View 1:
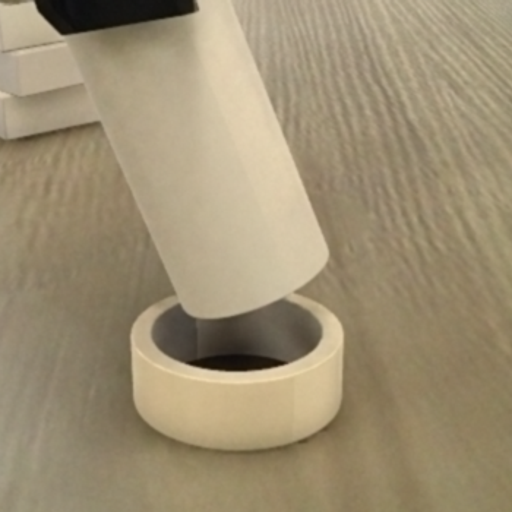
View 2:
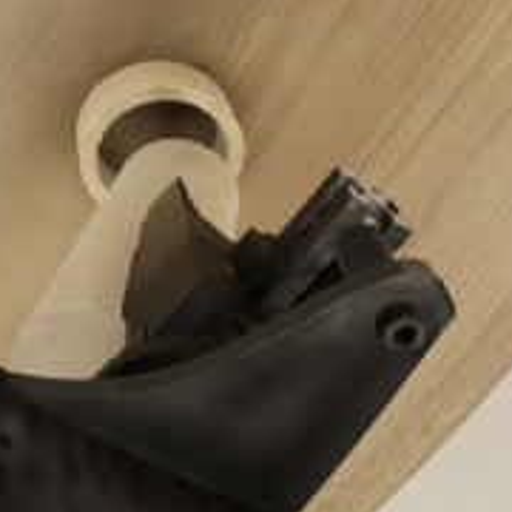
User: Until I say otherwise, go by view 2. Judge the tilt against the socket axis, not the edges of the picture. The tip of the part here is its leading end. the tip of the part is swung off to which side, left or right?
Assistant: right
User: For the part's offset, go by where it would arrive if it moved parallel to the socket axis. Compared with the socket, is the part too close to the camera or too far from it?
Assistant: Too far
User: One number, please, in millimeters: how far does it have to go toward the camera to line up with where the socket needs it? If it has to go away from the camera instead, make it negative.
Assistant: +4.2 mm
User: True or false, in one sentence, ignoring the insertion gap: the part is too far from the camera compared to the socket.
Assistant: True, it is too far from the camera.
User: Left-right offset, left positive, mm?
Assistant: -1.0 mm
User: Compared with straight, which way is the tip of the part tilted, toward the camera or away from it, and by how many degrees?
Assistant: Away from the camera, 17°
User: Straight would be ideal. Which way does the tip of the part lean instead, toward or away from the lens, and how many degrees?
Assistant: Away from the lens, 17°
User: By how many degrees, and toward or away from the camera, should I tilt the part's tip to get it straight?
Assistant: 17 degrees, toward the camera.
